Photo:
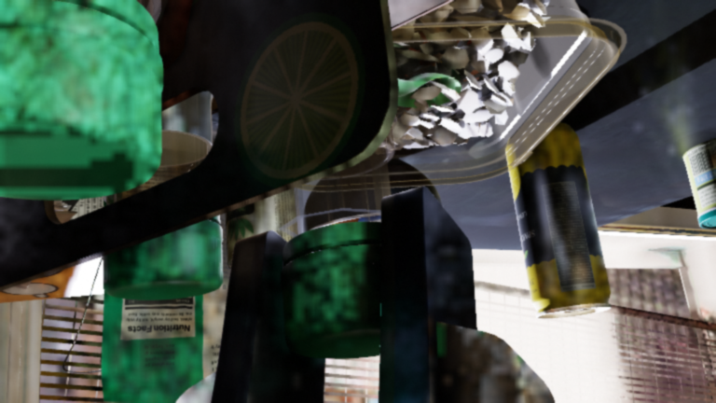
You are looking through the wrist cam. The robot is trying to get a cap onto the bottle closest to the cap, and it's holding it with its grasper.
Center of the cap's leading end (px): [352, 247]
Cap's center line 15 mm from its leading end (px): [359, 329]
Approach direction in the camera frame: [-0.10, -0.95, 0.29]
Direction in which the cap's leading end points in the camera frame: [-0.08, -0.91, 0.40]
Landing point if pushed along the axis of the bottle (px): [350, 226]
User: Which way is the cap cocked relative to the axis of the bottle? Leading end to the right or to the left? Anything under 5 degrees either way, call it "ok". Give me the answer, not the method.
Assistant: ok
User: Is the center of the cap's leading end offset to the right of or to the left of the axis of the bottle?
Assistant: Right
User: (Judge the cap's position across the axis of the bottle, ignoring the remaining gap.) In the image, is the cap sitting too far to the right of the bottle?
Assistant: Yes
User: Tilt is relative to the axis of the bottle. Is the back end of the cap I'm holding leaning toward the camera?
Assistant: Yes.
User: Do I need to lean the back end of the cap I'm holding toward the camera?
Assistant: No.
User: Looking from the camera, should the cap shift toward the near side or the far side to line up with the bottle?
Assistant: Near side
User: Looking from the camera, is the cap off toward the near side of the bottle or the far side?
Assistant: Far side
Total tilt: 7 degrees
